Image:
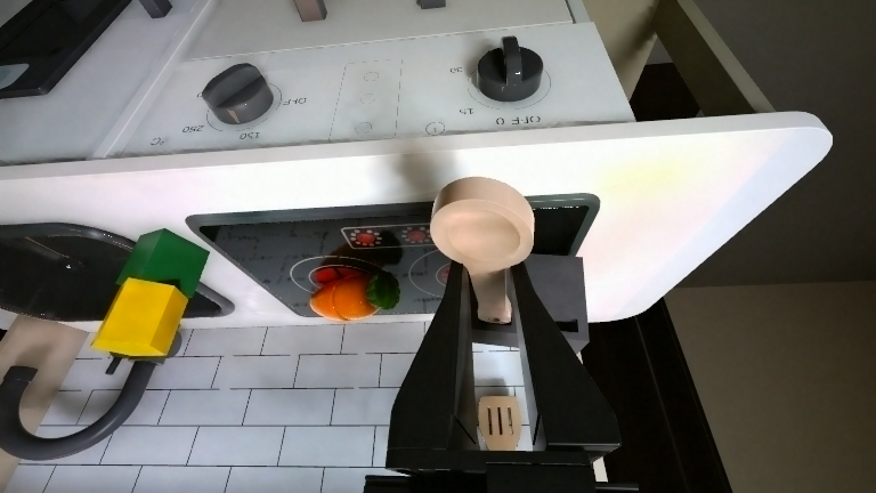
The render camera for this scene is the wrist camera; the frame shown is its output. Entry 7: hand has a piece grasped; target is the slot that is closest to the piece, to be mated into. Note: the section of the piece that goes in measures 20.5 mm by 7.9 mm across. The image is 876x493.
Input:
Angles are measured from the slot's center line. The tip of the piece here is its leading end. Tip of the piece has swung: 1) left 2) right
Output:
2
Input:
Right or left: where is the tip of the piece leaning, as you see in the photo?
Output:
right
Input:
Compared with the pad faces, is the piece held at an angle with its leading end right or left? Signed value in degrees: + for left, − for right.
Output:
1
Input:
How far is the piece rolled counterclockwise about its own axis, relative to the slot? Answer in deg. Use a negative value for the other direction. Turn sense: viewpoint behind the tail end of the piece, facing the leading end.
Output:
-1
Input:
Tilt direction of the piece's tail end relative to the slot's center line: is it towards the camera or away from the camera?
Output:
towards
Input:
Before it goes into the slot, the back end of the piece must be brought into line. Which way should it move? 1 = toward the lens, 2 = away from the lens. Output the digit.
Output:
2
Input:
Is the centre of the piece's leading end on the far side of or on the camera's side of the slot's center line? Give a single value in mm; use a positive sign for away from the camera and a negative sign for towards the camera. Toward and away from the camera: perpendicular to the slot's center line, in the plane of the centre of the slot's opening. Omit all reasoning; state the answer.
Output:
0
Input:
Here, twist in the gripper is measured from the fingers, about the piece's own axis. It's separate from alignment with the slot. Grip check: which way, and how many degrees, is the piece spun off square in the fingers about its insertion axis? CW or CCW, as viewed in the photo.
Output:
CW 9°
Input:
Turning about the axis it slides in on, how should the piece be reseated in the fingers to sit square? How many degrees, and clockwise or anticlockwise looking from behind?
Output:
9 degrees anticlockwise
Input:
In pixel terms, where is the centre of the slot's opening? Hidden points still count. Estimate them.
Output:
(495, 317)
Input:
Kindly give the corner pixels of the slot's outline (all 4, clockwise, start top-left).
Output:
(479, 309), (511, 312), (511, 325), (478, 322)
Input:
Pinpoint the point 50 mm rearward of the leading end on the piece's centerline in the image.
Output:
(492, 294)
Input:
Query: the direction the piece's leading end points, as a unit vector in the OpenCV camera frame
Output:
[0.18, 0.43, 0.89]
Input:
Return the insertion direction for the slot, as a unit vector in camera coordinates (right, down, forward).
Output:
[0.09, 0.51, 0.85]
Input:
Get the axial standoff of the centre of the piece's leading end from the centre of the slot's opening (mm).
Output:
1 mm
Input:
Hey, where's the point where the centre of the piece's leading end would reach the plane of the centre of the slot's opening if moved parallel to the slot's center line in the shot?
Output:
(495, 317)
